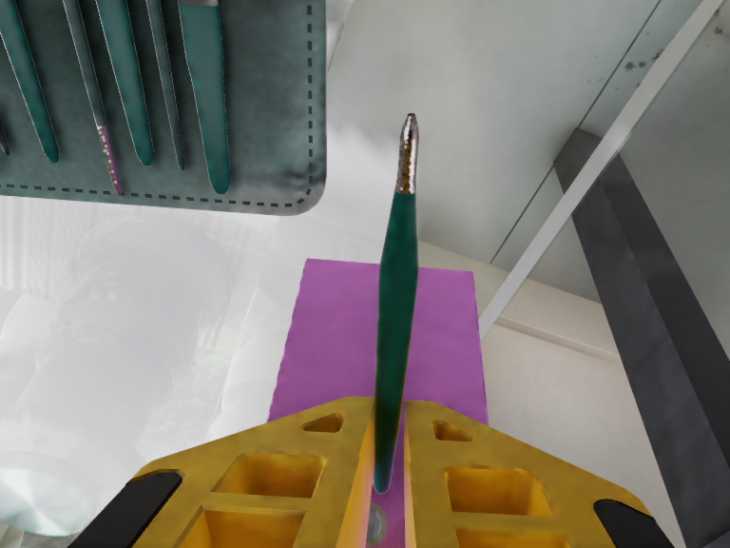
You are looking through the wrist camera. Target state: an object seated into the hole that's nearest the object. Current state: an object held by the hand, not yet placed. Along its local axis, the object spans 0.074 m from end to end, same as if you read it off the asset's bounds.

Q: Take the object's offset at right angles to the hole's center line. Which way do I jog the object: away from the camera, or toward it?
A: toward

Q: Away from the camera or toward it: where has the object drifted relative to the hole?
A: Away from it

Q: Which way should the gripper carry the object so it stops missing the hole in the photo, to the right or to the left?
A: It should carry it to the left.

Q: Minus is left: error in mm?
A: 3.7 mm

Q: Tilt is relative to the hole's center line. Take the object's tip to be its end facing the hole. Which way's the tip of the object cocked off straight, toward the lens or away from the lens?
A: Away

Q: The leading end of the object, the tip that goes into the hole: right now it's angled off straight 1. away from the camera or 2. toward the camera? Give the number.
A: 1
